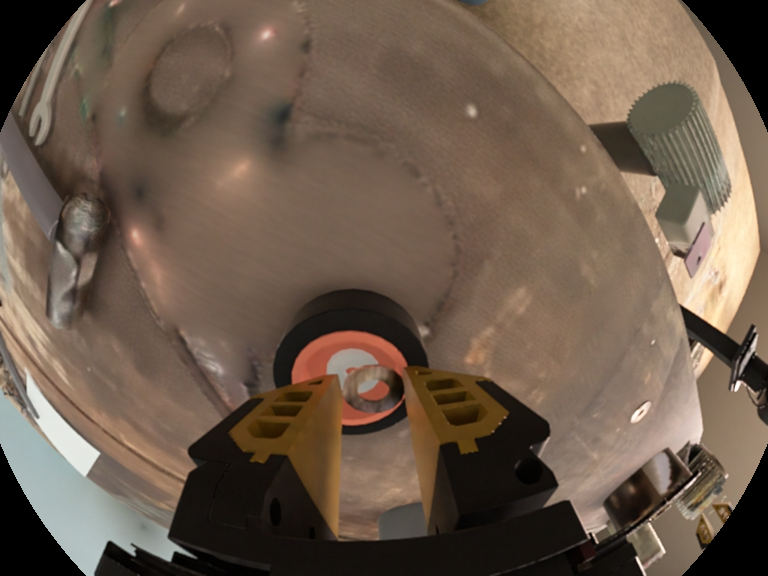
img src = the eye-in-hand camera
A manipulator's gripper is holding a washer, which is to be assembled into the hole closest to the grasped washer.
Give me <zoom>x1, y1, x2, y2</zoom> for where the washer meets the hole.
<zoom>240, 250, 500, 510</zoom>
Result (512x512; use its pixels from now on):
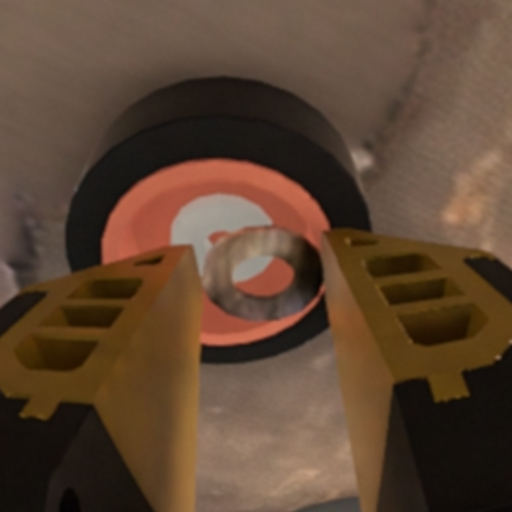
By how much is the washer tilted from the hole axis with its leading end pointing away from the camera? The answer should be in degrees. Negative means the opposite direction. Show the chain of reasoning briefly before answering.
If it were straight, the washer would be seen about 43° from end-on
It's seen about 40° from end-on
Its rear end leans 43 - 40 = 3° toward the camera, so its leading end points away from the camera
So: 3
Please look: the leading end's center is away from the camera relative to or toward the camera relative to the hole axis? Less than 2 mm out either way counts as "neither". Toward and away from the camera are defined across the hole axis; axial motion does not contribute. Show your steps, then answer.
Leading end at [263, 273], hole at [218, 266]
Gap along the axis ≈ 1.4 mm
Pushed straight in, it lands at [262, 269]
Its miss has a component of 2.4 px away from the camera
Scale that way ≈ 3.39 px/mm
Offset = 2.4 / 3.39 = 0.7 mm
So: neither
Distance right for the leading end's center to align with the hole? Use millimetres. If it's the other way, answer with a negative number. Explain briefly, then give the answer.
Leading end at [263, 273], hole at [218, 266]
Gap along the axis ≈ 1.4 mm
Pushed straight in, it lands at [262, 269]
Its miss has a component of 44.7 px right
Scale that way ≈ 4.66 px/mm
Offset = 44.7 / 4.66 = 9.6 mm
So: -9.6
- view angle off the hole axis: 42°
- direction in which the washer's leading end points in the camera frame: [-0.04, -0.34, 0.94]
